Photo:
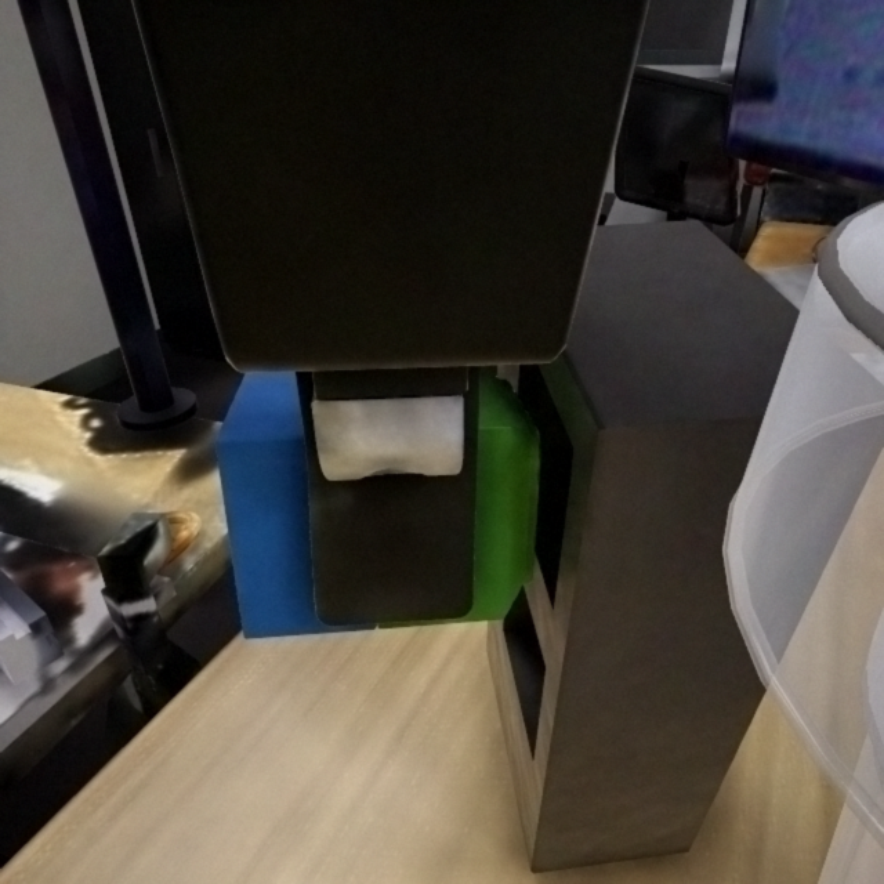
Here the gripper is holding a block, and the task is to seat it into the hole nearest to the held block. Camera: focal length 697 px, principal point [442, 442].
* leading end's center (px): [518, 477]
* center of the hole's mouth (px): [537, 466]
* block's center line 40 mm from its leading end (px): [269, 490]
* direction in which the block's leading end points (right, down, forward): [0.99, -0.05, 0.10]
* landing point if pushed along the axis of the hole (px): [536, 475]
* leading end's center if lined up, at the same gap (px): [519, 467]
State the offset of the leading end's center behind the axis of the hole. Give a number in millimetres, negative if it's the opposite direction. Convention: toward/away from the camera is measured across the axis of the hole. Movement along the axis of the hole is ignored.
1.2
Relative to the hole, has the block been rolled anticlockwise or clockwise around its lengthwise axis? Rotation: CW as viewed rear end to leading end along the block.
anticlockwise
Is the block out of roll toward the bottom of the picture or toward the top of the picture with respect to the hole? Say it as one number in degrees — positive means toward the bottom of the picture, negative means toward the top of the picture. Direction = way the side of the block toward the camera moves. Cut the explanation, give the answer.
-14
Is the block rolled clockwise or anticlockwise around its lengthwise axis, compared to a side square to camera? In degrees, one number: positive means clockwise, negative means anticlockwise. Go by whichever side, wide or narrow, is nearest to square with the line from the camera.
28
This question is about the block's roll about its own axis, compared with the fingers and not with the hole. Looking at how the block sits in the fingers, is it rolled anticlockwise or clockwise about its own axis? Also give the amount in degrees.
anticlockwise, 1 degree
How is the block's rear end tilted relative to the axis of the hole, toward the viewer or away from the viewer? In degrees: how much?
toward, 1 degree
